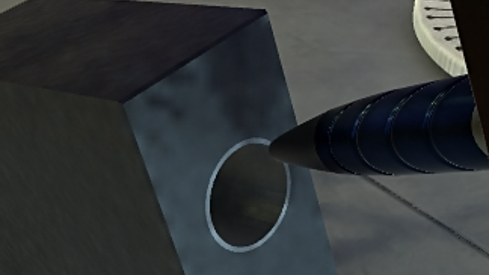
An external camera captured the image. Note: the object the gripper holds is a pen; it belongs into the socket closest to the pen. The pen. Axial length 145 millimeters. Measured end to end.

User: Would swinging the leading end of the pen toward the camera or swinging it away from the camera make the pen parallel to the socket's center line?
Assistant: toward
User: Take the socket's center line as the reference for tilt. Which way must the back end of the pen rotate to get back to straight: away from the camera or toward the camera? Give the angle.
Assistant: Away from the camera, 14°
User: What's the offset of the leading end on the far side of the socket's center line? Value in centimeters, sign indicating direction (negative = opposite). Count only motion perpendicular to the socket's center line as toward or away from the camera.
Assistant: -0.53
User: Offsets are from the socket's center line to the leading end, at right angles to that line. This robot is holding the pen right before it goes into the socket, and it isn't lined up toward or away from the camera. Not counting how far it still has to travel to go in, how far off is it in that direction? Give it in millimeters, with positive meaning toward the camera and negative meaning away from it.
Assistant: +5.3 mm
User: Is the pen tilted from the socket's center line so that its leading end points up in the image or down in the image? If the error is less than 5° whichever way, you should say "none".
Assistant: down
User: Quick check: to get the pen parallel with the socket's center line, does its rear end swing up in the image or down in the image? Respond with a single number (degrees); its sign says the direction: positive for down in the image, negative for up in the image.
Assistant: 11
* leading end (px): [276, 150]
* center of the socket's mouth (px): [250, 195]
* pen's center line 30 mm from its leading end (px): [427, 128]
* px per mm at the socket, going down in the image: 6.6
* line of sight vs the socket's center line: 47°
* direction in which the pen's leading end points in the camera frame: [-0.62, 0.07, 0.78]
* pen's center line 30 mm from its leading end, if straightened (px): [457, 185]
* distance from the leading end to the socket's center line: 0.90 cm
